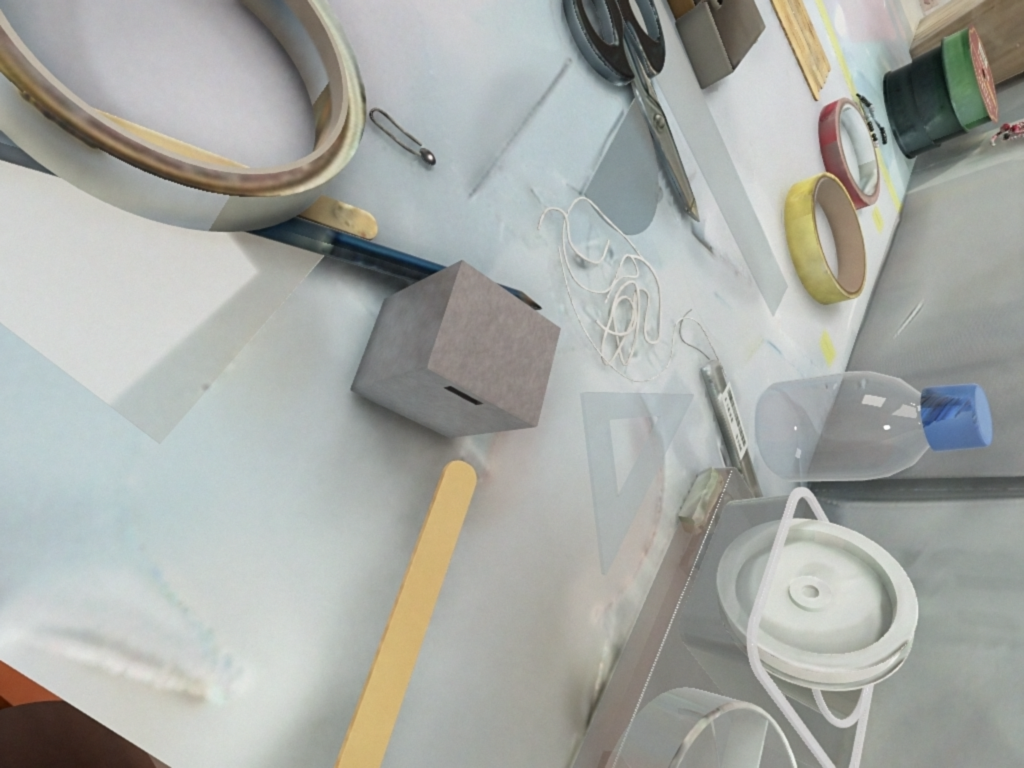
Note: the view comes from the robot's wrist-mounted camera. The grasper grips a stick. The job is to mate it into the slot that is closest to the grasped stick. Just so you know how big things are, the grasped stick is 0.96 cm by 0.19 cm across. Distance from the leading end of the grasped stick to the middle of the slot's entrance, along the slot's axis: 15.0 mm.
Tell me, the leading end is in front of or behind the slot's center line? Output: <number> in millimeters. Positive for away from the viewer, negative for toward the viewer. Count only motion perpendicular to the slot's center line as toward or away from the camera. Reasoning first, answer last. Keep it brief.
Leading end at (464, 463), slot at (463, 395)
Gap along the axis ≈ 15.0 mm
Pushed straight in, it lands at (479, 409)
Its miss has a component of 8.6 px away from the viewer
Scale that way ≈ 1.27 px/mm
Offset = 8.6 / 1.27 = 6.8 mm
So: 6.8
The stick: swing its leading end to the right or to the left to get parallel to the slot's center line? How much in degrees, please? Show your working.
Leading end at (464, 463)
50 mm back along its center line: (391, 670)
If it were straight, that would be at (405, 674)
The difference has a component of 14.0 px to the left
At about 4.49 px/mm, that's 14.0 / 4.49 = 3.1 mm
Its tail end leans asin(3.1 / 50) = 4° that way, so its leading end points to the right
So: 4 degrees left
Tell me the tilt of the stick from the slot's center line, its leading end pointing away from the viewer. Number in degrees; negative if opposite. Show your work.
Leading end at (464, 463)
50 mm back along its center line: (391, 670)
If it were straight, that would be at (405, 674)
The difference has a component of 0.6 px toward the viewer
At about 0.46 px/mm, that's 0.6 / 0.46 = 1.3 mm
Its tail end leans asin(1.3 / 50) = 1° that way, so its leading end points away from the viewer
So: 1
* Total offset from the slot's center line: 8.4 mm
